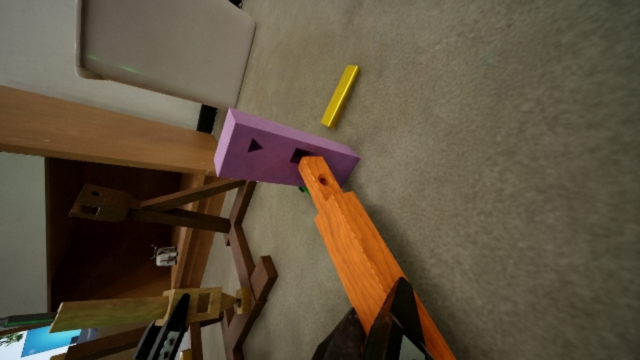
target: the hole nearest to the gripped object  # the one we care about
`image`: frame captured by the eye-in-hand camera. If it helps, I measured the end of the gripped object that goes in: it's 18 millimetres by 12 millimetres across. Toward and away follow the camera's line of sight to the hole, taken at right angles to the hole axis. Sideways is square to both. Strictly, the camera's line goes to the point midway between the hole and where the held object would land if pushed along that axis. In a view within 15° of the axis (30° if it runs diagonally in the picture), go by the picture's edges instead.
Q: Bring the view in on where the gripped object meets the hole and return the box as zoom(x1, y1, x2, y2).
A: zoom(220, 130, 340, 250)
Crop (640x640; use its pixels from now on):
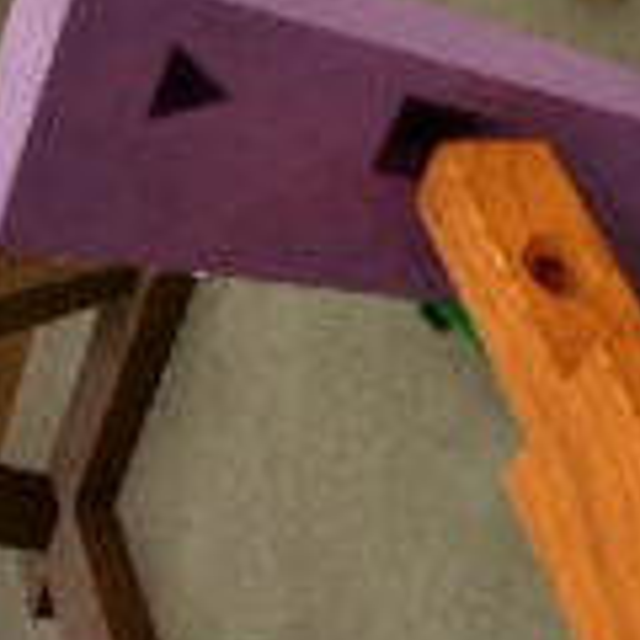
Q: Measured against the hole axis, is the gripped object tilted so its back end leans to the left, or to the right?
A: Left
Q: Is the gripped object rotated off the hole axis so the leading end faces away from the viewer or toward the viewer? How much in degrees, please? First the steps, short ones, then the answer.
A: If it were straight, the gripped object would be seen about 44° from end-on
It's seen about 53° from end-on
Its back end leans 53 - 44 = 9° away from the viewer, so its leading end points toward the viewer
Answer: 9° toward
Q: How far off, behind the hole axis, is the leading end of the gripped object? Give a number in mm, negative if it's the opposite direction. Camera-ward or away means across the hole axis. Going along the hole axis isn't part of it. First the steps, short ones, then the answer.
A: Leading end at (480, 169), hole at (442, 146)
Gap along the axis ≈ 3.3 mm
Pushed straight in, it lands at (470, 157)
Its miss has a component of 25.8 px away from the viewer
Scale that way ≈ 5.04 px/mm
Offset = 25.8 / 5.04 = 5.1 mm
Answer: 5.1
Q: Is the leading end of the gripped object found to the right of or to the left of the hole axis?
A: Right
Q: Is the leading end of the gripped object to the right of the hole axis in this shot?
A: Yes
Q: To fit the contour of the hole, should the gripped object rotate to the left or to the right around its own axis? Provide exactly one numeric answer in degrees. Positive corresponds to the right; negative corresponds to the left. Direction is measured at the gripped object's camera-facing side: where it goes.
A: 12
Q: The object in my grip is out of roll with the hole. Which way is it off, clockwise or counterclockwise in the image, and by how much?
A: Counterclockwise, by 12°.
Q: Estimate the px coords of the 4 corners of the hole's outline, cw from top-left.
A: (406, 95), (512, 122), (474, 192), (369, 171)
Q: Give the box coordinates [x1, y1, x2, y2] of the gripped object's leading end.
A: [413, 140, 546, 199]
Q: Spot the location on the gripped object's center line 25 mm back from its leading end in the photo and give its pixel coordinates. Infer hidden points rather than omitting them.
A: (548, 300)
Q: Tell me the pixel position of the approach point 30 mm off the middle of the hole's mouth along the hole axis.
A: (534, 272)
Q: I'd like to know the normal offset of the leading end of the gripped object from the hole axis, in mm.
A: 5.7
